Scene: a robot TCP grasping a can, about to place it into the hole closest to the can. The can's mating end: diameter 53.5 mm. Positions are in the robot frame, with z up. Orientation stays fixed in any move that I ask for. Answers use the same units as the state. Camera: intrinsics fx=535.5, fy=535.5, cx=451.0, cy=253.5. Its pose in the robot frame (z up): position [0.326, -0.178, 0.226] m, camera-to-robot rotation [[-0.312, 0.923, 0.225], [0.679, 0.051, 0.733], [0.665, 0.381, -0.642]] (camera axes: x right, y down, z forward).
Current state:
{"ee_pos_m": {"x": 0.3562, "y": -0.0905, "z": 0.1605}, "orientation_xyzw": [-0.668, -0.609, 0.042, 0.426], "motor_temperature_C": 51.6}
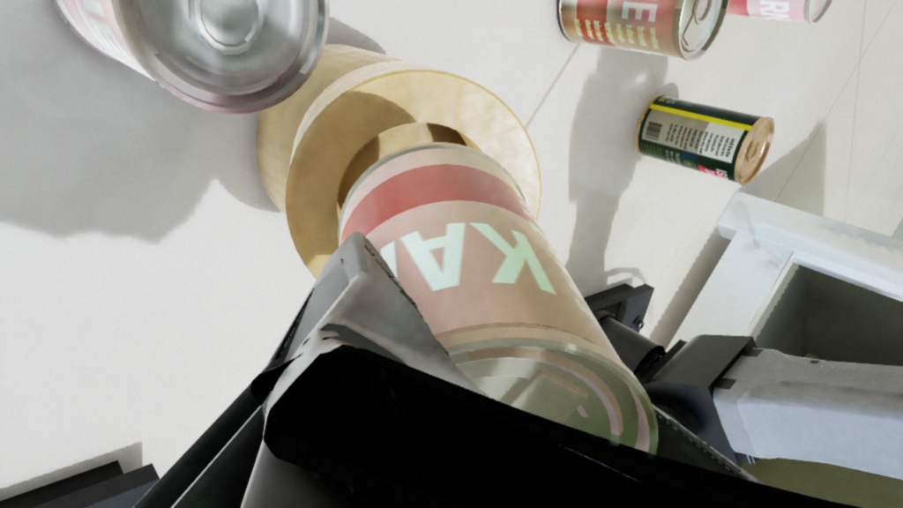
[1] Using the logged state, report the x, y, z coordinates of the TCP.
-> {"x": 0.3562, "y": -0.0905, "z": 0.1605}
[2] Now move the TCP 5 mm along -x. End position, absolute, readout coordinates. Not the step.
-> {"x": 0.3512, "y": -0.0905, "z": 0.1605}
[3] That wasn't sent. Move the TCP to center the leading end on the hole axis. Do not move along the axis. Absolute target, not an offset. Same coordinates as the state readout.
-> {"x": 0.3575, "y": -0.0885, "z": 0.1615}
